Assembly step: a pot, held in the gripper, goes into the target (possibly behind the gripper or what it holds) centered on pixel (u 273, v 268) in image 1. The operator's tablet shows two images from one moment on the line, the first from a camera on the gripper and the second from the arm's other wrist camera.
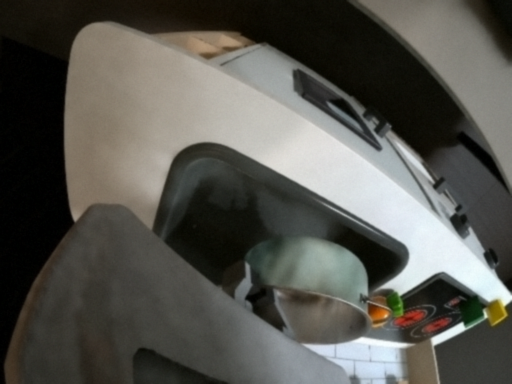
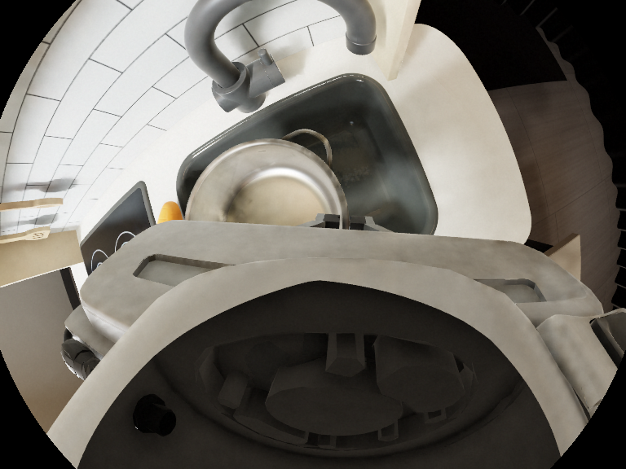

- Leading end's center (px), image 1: (305, 270)
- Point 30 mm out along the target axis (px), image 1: (271, 295)
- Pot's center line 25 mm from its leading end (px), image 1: (300, 294)
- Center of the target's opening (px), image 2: (287, 192)
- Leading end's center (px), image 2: (276, 227)
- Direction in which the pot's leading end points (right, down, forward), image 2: [0.11, 0.01, 0.99]
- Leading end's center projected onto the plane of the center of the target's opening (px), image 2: (279, 226)
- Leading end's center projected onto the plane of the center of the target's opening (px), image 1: (305, 262)
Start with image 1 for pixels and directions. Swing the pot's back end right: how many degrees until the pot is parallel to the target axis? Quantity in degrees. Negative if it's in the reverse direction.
9
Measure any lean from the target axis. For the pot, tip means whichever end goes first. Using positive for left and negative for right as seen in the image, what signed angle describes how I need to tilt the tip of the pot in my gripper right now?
9°
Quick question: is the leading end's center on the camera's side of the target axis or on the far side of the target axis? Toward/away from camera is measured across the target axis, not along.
Camera's side
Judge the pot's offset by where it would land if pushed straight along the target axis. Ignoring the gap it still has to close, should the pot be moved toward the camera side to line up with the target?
No
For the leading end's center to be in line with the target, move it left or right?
Left
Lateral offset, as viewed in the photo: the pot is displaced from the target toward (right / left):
Right
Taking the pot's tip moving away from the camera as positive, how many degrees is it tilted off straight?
-2°
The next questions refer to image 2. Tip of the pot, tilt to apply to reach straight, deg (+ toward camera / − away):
4°
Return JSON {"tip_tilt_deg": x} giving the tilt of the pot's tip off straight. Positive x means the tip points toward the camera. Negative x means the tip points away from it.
{"tip_tilt_deg": -4}
